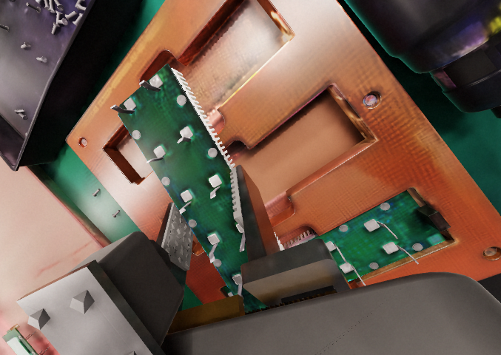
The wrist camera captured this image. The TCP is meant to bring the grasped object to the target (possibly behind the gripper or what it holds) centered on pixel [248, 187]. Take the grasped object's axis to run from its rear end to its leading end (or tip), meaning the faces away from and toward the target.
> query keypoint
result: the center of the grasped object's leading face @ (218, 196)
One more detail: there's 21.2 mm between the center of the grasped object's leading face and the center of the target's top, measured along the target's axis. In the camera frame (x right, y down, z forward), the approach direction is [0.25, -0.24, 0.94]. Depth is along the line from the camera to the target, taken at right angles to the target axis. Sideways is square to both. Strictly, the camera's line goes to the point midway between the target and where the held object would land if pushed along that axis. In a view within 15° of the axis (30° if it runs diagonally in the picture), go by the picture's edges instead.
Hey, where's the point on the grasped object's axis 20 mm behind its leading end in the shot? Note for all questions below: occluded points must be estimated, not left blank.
(211, 207)
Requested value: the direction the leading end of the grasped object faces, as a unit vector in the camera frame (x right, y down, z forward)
[0.24, -0.25, 0.94]
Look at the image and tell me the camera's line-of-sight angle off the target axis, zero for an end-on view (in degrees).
18
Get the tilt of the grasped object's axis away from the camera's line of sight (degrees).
24
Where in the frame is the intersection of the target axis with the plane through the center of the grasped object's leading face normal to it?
(245, 196)
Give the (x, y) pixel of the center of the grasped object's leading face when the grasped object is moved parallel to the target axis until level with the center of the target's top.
(224, 187)
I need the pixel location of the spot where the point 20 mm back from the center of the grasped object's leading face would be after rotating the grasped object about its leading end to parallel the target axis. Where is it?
(211, 207)
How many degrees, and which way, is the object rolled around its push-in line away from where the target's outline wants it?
9° clockwise.
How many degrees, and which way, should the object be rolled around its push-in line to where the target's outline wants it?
9° counterclockwise.
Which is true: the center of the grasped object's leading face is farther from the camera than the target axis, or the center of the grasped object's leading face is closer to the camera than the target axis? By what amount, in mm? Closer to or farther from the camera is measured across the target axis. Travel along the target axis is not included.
9.3 mm farther
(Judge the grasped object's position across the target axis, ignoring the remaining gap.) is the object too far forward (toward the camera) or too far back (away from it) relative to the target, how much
too far back, 9.3 mm
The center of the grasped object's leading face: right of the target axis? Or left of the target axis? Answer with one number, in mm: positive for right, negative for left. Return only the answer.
-16.9
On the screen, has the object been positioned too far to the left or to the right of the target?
It has been positioned too far to the left.
